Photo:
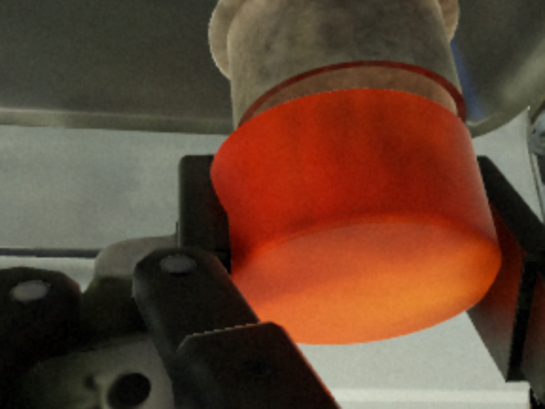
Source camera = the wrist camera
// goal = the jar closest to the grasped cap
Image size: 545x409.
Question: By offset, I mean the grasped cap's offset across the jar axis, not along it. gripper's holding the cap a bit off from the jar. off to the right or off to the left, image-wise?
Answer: to the left
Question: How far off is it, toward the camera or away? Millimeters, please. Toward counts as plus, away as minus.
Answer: -2.3 mm
